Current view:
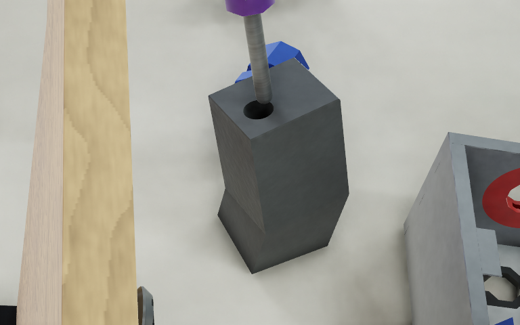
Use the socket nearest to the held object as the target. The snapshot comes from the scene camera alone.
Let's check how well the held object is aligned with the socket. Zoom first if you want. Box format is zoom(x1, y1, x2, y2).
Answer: zoom(210, 10, 350, 150)
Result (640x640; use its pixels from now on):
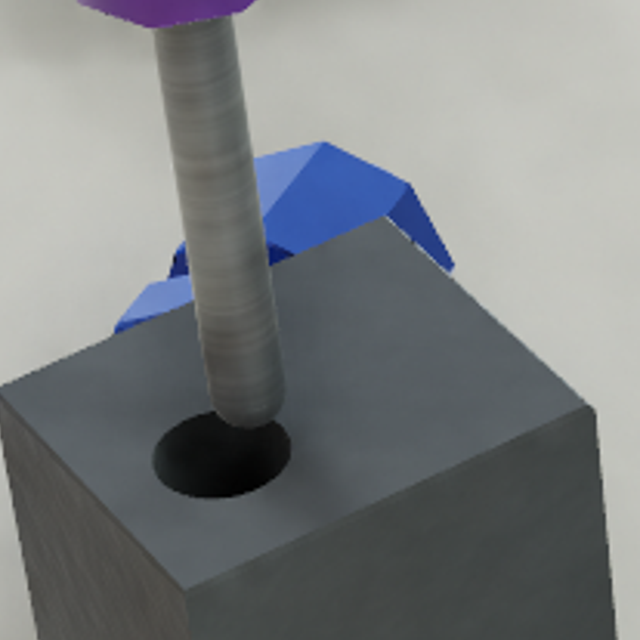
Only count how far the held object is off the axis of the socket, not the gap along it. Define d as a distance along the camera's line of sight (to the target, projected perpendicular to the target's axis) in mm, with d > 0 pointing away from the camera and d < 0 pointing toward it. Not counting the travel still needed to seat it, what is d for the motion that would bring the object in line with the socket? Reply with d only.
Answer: -2.4
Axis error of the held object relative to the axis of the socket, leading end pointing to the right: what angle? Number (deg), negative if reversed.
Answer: 0
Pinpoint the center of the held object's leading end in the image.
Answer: [252, 419]
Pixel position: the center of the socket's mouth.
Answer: [221, 454]
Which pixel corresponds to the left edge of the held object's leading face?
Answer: [219, 424]
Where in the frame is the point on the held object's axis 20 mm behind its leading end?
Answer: [220, 209]
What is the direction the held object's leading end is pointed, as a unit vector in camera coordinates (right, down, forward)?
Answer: [0.12, 0.75, 0.65]
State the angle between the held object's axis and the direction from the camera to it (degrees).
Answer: 52
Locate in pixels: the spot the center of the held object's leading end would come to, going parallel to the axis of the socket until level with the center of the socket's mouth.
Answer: [253, 429]
